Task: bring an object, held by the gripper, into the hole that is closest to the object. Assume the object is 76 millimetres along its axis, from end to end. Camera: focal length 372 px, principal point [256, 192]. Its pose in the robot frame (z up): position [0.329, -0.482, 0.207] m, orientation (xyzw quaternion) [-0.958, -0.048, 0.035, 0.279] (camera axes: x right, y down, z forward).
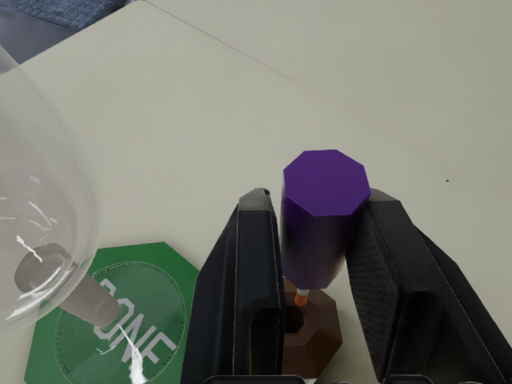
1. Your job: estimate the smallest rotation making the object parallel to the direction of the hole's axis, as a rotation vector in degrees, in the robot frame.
[3, -1, 0]

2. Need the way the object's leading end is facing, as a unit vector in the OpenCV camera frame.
[0.02, 0.58, 0.81]

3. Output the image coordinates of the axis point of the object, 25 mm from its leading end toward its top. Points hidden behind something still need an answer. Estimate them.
[305, 275]

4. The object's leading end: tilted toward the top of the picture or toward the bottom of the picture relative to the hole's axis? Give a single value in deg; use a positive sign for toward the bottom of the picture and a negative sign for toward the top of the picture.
3.1

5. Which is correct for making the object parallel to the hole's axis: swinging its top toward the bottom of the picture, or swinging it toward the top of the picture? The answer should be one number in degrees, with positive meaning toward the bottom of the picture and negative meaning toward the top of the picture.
3.1

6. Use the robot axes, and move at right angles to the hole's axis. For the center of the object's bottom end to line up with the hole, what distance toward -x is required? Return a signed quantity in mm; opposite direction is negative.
2.8

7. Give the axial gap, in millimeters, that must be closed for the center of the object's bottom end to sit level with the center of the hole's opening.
Hard to tell from nearly end-on: probably 13 to 31 mm. A side view would help.

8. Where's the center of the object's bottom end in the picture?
[300, 302]

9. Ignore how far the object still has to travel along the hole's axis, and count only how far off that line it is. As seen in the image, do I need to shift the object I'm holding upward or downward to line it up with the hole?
downward

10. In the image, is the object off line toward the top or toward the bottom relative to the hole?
Toward the top

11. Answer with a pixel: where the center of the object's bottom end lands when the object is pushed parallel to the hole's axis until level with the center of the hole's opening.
[297, 314]

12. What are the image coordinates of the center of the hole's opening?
[290, 318]

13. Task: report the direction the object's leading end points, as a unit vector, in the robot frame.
[-0.01, -0.06, -1.00]

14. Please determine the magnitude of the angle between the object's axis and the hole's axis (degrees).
3.3°
